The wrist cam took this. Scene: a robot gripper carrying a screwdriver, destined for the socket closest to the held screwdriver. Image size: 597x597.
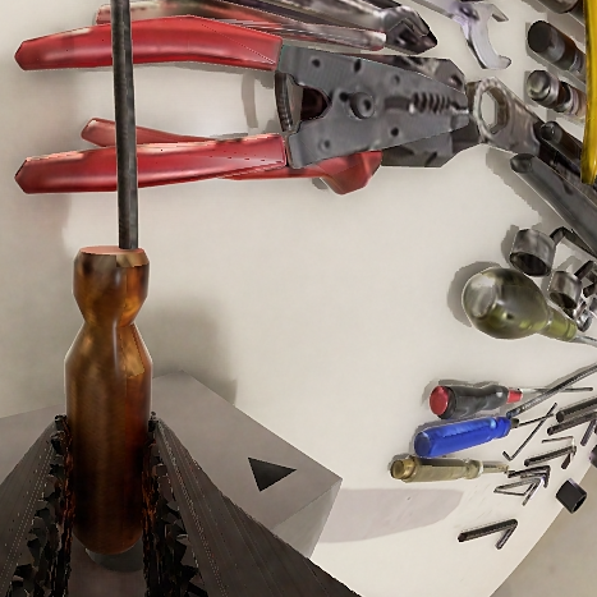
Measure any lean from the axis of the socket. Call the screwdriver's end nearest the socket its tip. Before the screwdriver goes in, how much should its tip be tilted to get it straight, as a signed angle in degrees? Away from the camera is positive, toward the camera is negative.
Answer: +6°

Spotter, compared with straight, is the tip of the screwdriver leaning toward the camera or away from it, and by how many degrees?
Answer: Toward the camera, 6°

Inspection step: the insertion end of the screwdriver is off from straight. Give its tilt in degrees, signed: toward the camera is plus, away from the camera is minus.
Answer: 6°

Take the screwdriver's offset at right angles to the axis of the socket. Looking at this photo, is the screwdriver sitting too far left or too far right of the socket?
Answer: It's sitting too far left.

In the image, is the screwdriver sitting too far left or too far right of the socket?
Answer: Left
